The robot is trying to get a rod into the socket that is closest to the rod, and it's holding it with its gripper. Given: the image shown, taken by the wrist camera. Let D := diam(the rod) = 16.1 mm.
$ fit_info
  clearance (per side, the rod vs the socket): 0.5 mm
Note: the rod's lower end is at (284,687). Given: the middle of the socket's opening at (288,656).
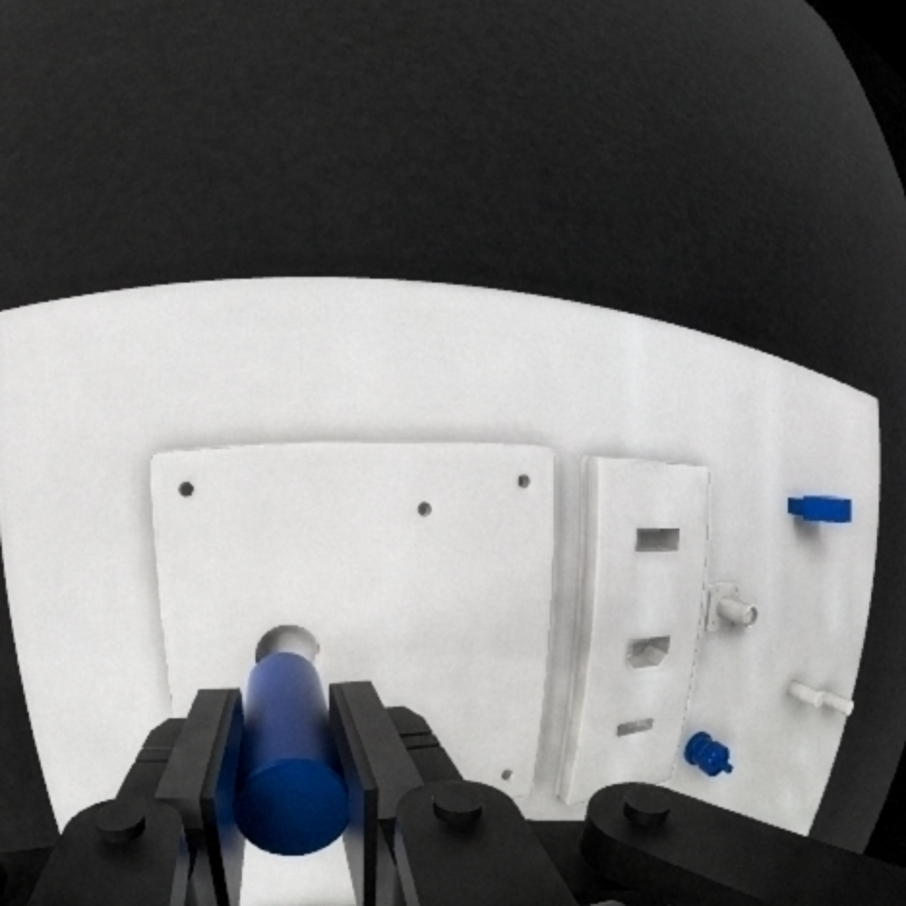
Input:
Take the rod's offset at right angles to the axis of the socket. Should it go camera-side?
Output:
No.
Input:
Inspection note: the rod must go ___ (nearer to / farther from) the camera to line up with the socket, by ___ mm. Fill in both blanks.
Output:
Farther from, 2.0 mm
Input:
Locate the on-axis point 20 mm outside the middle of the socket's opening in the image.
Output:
(292,683)
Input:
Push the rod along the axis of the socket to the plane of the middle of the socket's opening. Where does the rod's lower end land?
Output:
(279,650)
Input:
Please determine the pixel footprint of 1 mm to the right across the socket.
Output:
3.8
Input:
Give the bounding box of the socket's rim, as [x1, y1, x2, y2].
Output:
[256, 625, 320, 686]
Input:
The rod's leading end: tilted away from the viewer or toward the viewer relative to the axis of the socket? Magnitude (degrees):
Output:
1° away
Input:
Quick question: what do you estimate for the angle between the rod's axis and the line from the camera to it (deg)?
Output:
20
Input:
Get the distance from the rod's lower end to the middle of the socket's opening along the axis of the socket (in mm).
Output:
26.7
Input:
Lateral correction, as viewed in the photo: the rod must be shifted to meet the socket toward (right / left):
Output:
Right
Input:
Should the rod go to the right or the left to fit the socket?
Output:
It should go to the right.
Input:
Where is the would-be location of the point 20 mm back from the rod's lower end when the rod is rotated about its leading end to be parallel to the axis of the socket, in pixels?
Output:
(289,726)
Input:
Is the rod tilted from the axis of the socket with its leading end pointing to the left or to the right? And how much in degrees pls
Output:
1° right
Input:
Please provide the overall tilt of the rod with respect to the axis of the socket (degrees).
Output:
2
